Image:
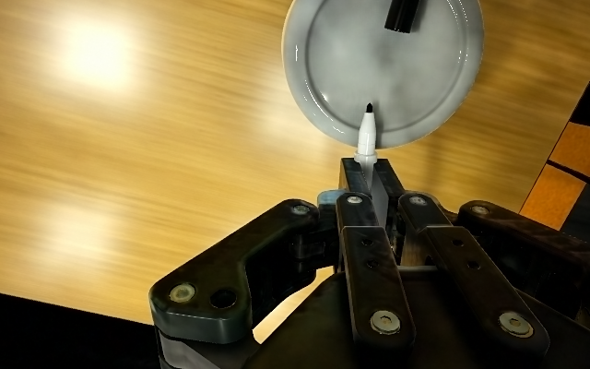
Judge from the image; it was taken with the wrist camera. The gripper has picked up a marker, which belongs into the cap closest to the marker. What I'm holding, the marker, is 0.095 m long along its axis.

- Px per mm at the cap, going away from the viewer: 0.1
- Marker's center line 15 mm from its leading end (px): (367, 138)
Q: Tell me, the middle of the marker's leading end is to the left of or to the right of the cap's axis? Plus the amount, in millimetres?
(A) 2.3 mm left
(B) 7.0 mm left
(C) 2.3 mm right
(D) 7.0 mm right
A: A
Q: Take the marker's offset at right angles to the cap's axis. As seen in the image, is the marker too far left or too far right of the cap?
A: Too far left
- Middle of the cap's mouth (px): (396, 31)
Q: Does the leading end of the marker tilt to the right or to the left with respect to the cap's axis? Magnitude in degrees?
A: 11 deg left
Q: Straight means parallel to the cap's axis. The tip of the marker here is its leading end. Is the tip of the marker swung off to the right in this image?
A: No.
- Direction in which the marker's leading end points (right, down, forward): [0.01, -0.93, -0.37]
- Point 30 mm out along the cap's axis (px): (374, 109)
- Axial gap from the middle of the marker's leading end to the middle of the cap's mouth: 27.8 mm
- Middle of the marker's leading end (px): (369, 102)
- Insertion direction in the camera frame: [0.21, -0.90, -0.37]
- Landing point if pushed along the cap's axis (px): (390, 29)
